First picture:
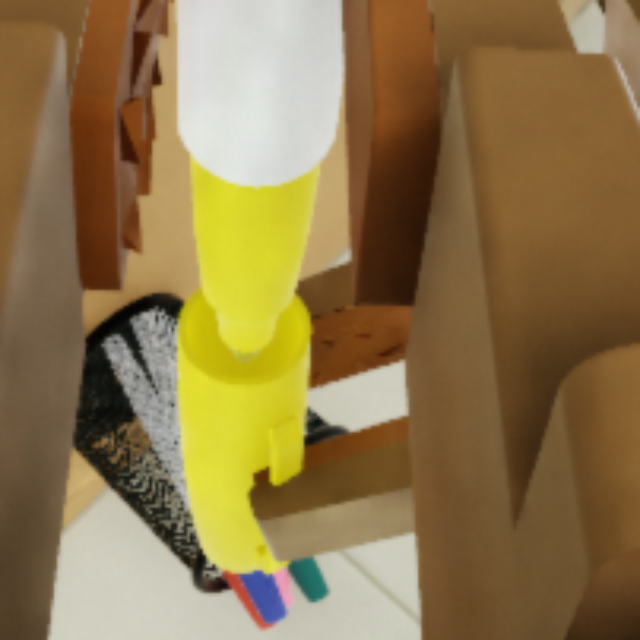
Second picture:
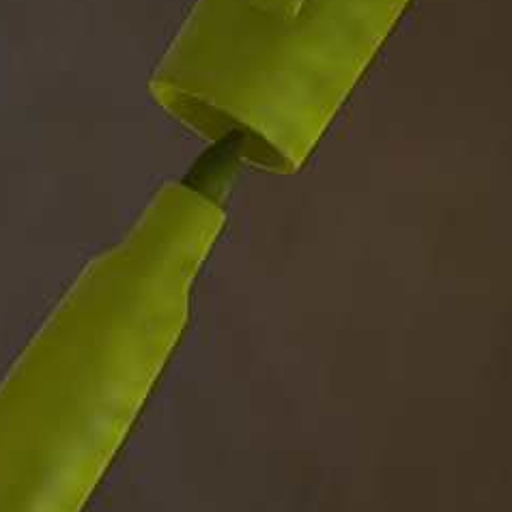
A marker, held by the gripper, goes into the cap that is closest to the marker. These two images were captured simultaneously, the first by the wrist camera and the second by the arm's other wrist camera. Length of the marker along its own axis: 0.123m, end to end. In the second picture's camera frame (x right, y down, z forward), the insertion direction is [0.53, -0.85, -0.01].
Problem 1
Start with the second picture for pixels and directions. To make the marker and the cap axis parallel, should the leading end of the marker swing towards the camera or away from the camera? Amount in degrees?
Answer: towards, 1.5°
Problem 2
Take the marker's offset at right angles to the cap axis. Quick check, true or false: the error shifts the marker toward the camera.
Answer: True
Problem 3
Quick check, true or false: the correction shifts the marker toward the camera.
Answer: False
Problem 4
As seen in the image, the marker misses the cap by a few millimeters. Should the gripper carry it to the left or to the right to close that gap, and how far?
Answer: To the left, 1 mm
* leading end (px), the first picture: [244, 359]
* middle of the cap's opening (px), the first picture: [244, 328]
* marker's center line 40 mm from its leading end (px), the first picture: [258, 94]
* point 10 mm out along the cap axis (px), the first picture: [245, 271]
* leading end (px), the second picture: [239, 131]
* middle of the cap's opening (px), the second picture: [221, 128]
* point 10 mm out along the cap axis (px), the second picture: [151, 238]
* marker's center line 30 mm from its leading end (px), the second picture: [23, 472]
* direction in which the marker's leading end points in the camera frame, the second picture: [0.54, -0.84, 0.02]
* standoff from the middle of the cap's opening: 0 mm
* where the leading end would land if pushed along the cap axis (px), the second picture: [240, 129]
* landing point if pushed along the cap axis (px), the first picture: [244, 360]
